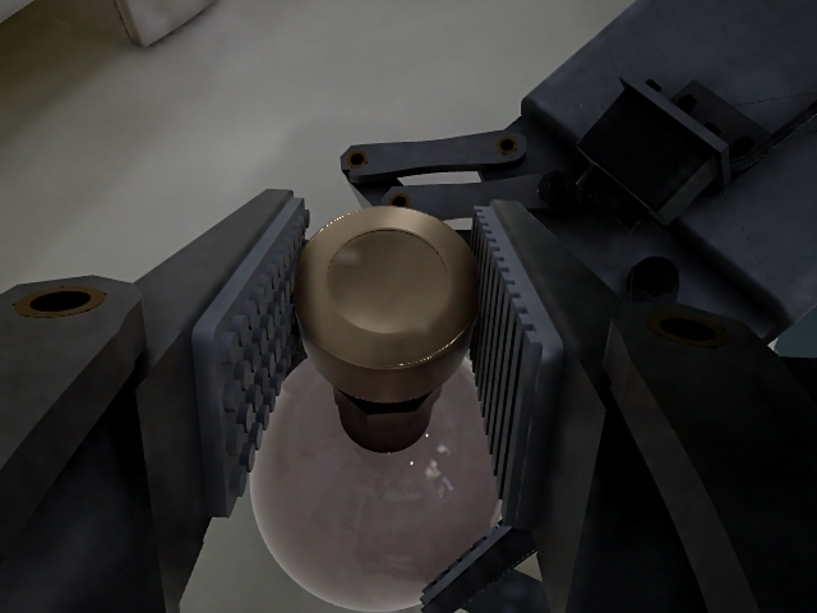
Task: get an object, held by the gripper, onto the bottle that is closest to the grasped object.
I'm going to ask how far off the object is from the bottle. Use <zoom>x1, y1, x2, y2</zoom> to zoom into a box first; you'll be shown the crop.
<zoom>250, 270, 510, 530</zoom>
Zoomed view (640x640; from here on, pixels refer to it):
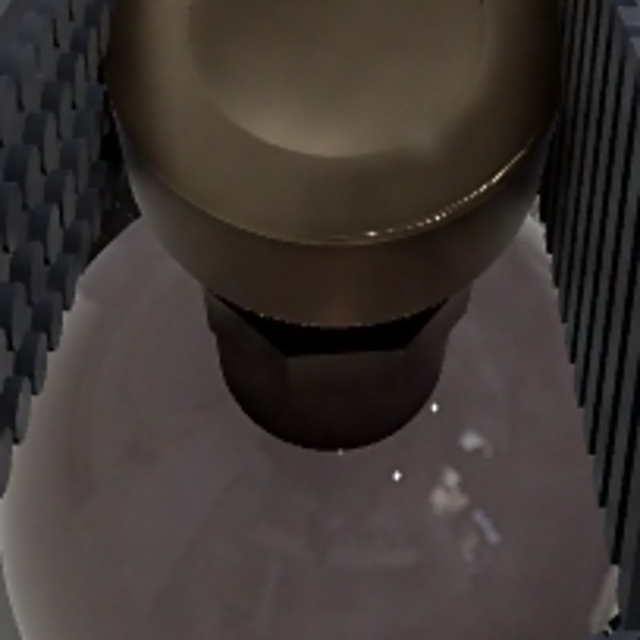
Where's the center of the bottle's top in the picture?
(337, 224)
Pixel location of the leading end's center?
(336, 133)
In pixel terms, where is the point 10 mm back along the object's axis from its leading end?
(336, 60)
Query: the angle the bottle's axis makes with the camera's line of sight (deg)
25 degrees
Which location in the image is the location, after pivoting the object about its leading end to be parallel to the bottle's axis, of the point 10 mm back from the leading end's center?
(338, 60)
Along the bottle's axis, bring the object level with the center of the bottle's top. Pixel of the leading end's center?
(332, 249)
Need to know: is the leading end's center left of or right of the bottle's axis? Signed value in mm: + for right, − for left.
-0.4
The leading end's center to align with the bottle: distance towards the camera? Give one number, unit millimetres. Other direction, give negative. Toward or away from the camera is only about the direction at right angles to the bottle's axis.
-2.3
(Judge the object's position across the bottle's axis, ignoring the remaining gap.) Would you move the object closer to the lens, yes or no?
No
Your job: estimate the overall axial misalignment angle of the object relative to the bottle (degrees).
1 degree
